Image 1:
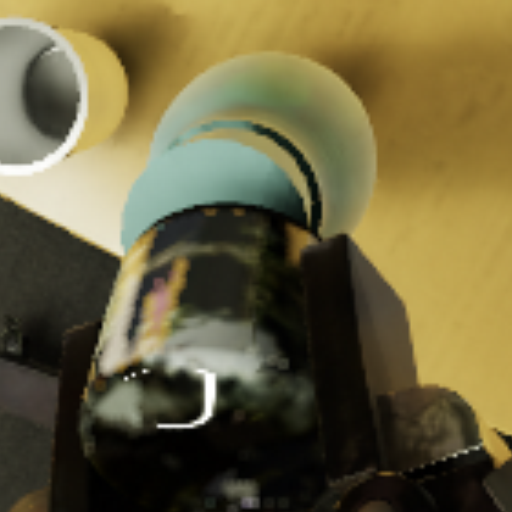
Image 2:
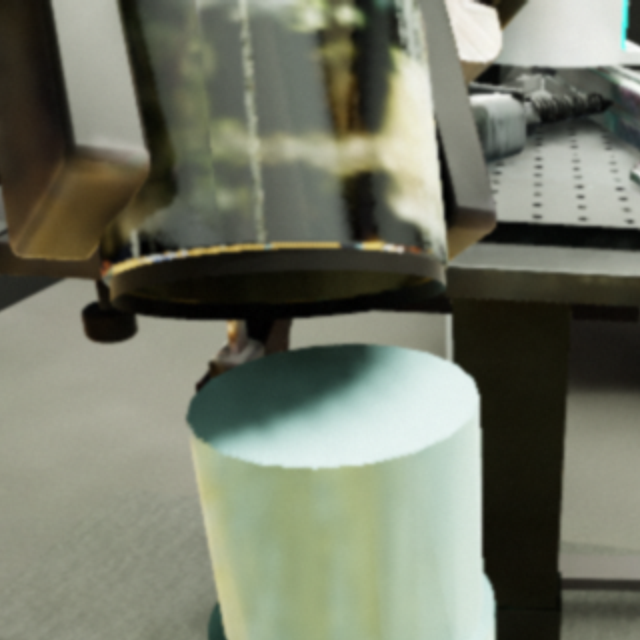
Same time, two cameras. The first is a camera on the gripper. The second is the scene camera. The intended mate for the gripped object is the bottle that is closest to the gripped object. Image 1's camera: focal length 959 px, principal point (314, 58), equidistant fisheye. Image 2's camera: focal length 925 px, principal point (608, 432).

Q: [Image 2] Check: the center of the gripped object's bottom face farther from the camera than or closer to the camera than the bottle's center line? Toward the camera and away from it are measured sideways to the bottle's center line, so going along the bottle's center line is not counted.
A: farther
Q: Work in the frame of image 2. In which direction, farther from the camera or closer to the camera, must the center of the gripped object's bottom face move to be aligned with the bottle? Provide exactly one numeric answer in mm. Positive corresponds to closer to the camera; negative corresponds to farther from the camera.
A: 7.8
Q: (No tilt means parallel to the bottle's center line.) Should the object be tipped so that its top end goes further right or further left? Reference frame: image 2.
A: right
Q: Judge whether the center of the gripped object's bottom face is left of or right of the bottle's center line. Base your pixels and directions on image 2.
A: left
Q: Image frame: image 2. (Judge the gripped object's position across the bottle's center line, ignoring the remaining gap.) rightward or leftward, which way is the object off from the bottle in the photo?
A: leftward
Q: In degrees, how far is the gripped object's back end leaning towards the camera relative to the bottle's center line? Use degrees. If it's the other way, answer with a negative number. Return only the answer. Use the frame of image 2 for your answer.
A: -28
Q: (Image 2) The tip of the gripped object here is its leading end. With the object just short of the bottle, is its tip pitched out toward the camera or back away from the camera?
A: Out toward the camera
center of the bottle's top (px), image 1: (214, 234)
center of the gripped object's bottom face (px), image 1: (234, 292)
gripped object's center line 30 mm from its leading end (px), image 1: (220, 436)
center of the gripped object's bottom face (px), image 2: (288, 301)
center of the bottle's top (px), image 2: (337, 395)
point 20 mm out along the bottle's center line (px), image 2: (324, 223)
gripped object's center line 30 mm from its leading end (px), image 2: (257, 41)
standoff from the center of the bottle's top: 8.8 mm
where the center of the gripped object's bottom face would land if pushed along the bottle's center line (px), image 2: (295, 370)
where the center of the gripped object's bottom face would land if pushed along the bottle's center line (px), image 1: (240, 280)
